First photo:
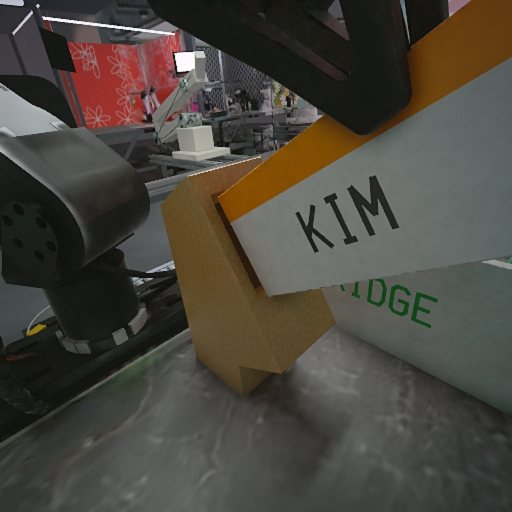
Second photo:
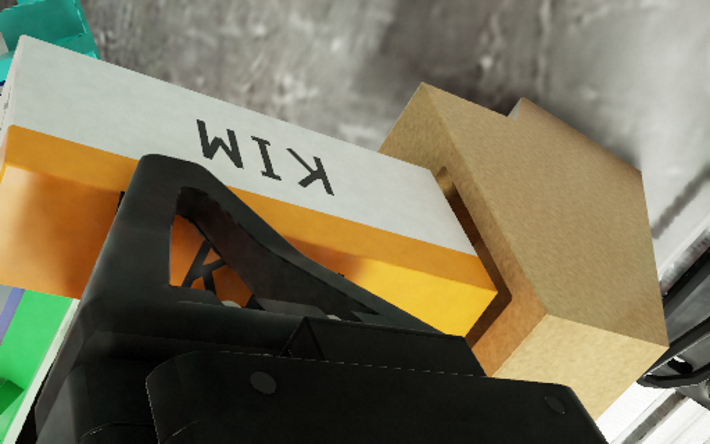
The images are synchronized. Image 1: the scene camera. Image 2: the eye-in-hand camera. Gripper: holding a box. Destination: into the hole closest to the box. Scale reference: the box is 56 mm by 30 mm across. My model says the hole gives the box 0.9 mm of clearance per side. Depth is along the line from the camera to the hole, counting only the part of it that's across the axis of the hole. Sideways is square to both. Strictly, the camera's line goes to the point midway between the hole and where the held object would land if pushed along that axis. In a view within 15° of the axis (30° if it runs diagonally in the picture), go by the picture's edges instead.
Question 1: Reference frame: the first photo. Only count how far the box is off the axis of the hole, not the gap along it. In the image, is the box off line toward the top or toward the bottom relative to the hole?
Toward the bottom
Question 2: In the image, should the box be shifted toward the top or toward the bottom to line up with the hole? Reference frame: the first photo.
Toward the top
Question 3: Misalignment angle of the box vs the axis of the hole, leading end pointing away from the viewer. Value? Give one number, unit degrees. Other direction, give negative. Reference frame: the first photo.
-1
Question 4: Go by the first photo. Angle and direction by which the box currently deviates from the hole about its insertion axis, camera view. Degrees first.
2° counterclockwise
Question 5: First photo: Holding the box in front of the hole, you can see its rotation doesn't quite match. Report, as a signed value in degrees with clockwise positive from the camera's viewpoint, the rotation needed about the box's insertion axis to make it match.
+2 degrees
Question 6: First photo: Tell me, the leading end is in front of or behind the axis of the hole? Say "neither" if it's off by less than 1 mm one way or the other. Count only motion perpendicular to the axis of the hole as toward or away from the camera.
Behind
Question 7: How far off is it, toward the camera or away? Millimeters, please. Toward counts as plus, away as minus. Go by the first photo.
-1.5 mm
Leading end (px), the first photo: [262, 237]
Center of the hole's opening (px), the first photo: [257, 237]
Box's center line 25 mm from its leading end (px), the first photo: [293, 223]
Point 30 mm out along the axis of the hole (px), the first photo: [294, 220]
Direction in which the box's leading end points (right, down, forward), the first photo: [-0.57, 0.21, 0.80]
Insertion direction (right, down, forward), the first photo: [-0.56, 0.20, 0.81]
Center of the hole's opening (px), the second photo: [444, 266]
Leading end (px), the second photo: [435, 265]
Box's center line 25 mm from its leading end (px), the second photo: [361, 245]
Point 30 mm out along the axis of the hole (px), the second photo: [355, 240]
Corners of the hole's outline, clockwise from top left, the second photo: [444, 164], [513, 298], [445, 380], [390, 240]
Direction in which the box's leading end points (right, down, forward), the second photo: [0.85, 0.24, 0.46]
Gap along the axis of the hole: 1.9 mm
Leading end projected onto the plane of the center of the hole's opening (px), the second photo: [440, 266]
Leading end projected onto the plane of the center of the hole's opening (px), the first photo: [260, 238]
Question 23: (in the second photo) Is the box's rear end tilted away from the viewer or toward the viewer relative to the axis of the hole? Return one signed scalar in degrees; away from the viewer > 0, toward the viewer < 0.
0
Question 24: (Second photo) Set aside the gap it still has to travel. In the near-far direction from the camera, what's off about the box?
It's too far from the camera.
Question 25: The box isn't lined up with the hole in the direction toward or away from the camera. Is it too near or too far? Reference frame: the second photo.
Too far
